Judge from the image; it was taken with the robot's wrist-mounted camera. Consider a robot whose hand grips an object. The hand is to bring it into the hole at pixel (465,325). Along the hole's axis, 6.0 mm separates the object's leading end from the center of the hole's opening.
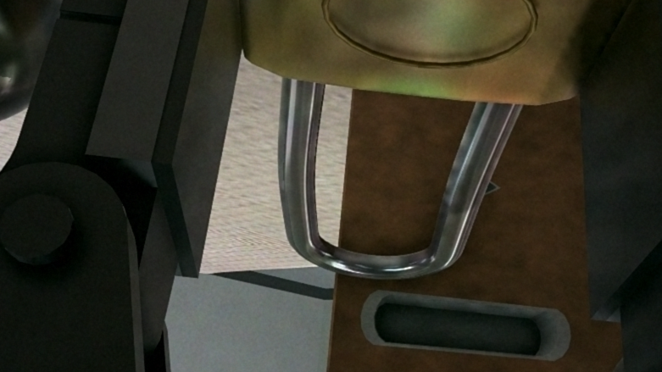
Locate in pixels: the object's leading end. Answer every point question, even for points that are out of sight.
(369, 272)
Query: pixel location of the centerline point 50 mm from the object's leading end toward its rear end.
(399, 134)
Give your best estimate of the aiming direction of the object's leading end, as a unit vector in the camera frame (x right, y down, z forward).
[-0.06, 0.42, 0.90]
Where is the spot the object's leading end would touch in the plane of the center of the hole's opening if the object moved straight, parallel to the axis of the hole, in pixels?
(368, 277)
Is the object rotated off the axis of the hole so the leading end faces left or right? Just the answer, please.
left
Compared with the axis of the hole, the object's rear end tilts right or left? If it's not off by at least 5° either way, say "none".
none
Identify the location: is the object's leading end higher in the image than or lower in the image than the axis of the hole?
higher
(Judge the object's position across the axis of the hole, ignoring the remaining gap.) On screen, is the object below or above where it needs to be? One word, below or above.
above
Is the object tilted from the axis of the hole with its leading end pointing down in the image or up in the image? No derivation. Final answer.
down
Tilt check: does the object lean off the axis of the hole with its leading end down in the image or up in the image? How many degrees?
down, 13°
